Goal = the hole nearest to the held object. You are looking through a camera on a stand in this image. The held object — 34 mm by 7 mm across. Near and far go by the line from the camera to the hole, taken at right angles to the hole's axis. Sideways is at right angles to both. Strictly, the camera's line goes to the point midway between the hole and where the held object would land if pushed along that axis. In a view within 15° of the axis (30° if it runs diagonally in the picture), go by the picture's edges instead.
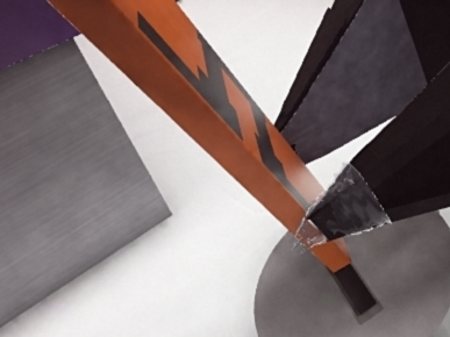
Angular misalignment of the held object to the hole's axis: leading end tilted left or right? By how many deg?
5 degrees right
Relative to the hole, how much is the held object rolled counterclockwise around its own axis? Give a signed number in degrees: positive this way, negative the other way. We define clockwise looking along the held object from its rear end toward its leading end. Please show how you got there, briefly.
Across its leading end, its midline runs from x=320, y=235 to x=338, y=224
Matched to the hole, that would run from x=321, y=236 to x=337, y=222
So it's rolled about 11° clockwise
Answer: -11
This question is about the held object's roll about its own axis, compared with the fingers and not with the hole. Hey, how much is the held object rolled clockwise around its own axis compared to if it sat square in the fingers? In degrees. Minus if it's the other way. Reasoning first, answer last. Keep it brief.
Across its leading end, its midline runs from x=320, y=235 to x=338, y=224
Square in the fingers, that would run from x=321, y=236 to x=337, y=222
So it's rolled about 14° clockwise
Answer: 14
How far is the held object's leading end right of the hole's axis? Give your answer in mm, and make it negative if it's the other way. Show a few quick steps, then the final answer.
Leading end at x=329, y=229, hole at x=346, y=278
Gap along the axis ≈ 27.6 mm
Pushed straight in, it lands at x=359, y=272
Its miss has a component of 14.3 px right
Scale that way ≈ 2.57 px/mm
Offset = 14.3 / 2.57 = 5.6 mm
Answer: 5.6
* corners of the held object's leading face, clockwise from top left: x=309, y=201, x=325, y=190, x=352, y=262, x=333, y=273
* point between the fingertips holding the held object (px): x=297, y=195
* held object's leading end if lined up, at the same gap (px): x=313, y=237
